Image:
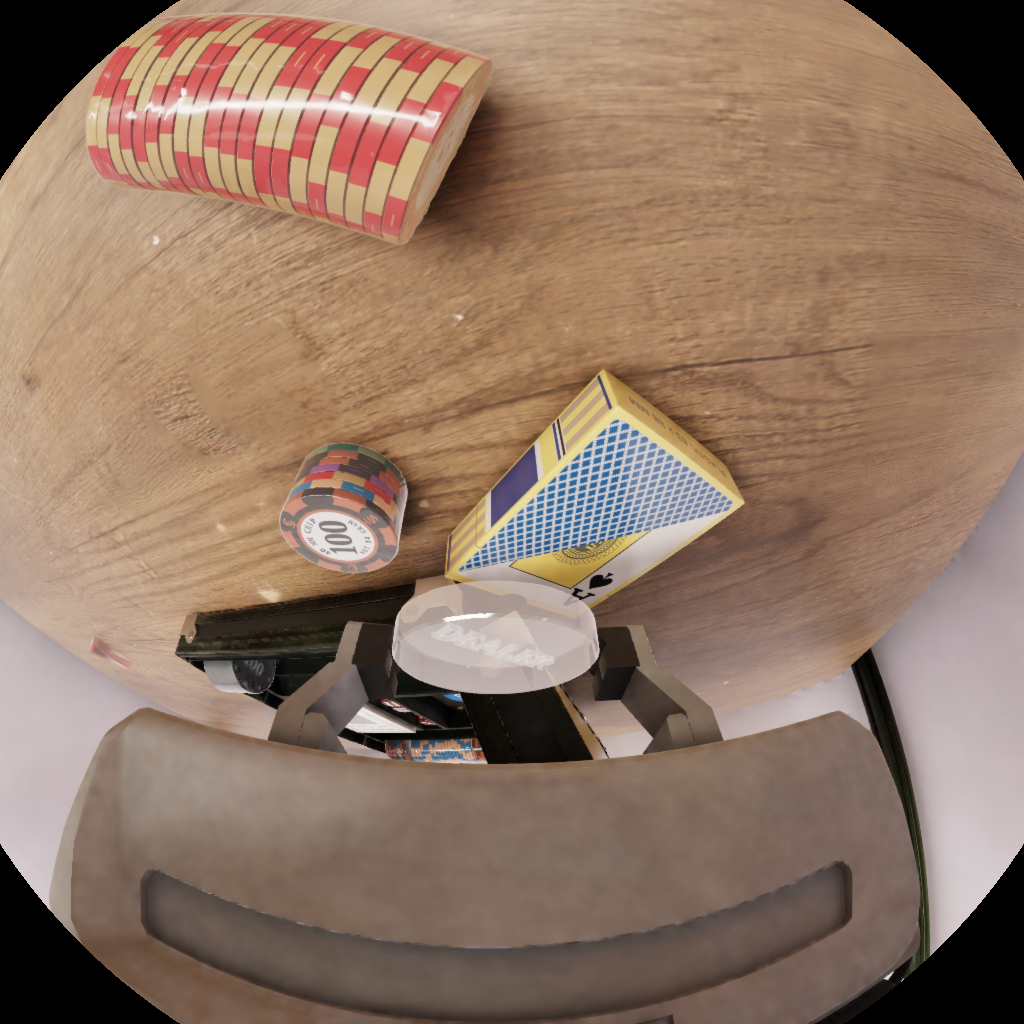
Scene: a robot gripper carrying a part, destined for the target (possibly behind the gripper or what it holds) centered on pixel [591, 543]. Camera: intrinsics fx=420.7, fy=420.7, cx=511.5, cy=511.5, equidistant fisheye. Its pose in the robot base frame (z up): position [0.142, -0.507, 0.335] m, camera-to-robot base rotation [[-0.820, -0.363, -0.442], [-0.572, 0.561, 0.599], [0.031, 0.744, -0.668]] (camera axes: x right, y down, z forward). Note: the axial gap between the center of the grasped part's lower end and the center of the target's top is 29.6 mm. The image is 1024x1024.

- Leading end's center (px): [495, 632]
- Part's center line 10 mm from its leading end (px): [495, 662]
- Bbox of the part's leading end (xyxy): [396, 578, 595, 668]
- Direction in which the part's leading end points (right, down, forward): [-0.03, -0.74, 0.67]
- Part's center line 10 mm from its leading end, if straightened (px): [495, 663]
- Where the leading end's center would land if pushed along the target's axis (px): [494, 554]

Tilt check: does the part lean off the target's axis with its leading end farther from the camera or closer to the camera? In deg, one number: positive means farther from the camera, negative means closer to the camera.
0.5

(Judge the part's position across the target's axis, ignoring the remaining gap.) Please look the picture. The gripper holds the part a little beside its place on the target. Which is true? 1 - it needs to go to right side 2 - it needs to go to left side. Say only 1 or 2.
1

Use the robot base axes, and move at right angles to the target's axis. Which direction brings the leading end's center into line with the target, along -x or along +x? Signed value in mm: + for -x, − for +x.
24.5

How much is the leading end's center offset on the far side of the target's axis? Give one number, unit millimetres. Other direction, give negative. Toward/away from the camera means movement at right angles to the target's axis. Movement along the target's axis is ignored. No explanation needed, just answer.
0.8

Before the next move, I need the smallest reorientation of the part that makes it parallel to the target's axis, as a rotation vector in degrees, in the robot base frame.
[0, 0, 0]

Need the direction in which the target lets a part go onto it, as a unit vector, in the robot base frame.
[0.00, 0.00, -1.00]

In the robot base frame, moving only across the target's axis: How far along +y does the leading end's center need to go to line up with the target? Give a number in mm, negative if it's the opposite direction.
-22.7
